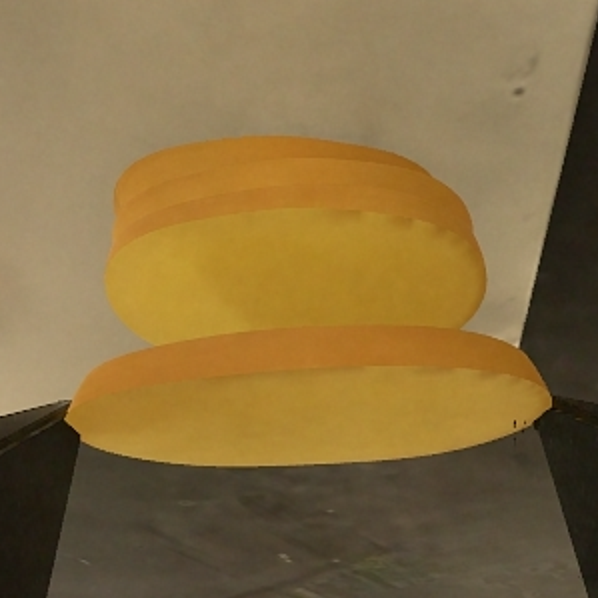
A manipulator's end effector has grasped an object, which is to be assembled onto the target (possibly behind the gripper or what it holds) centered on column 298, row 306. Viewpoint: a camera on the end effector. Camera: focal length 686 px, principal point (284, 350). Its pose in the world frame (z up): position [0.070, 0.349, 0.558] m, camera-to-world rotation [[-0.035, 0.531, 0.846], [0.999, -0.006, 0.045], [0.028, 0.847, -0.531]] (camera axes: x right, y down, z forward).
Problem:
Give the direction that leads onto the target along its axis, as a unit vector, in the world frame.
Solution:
[0.00, 0.00, -1.00]
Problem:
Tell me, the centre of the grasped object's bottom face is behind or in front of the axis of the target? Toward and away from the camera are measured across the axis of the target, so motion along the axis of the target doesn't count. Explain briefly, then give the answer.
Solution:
Leading end at (306, 391), target at (298, 306)
Gap along the axis ≈ 26.2 mm
Pushed straight on, it lands at (299, 261)
Its miss has a component of 44.0 px toward the viewer
Scale that way ≈ 3.29 px/mm
Offset = 44.0 / 3.29 = 13.4 mm
=> In front
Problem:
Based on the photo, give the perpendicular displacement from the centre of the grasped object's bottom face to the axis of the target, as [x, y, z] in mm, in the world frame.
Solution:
[13.4, 0.4, 0.0]
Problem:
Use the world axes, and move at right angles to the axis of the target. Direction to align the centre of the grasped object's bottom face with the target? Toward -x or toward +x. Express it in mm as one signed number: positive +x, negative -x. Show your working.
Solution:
Move to the right ≈ -0.7 mm, along [-0.08, 1.00, 0.00]
Move away from the viewer ≈ 13.4 mm, along [1.00, 0.08, 0.00]
x: -0.7 × -0.08 + 13.4 × 1.0 = 13.5 mm
=> 13.5
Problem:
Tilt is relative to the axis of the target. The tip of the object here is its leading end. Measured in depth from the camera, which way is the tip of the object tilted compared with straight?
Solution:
Toward the camera
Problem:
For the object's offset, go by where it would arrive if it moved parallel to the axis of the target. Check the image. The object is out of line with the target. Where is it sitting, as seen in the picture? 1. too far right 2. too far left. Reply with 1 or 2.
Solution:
1
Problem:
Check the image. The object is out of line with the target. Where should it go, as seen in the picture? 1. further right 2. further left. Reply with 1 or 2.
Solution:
2
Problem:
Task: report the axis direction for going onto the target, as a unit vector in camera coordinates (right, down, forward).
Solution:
[-0.03, -0.85, 0.53]
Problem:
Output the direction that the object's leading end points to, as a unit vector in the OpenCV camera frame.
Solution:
[-0.04, -0.93, 0.38]
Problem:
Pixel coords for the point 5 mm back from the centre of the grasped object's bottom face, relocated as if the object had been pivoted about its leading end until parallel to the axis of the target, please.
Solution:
(308, 420)
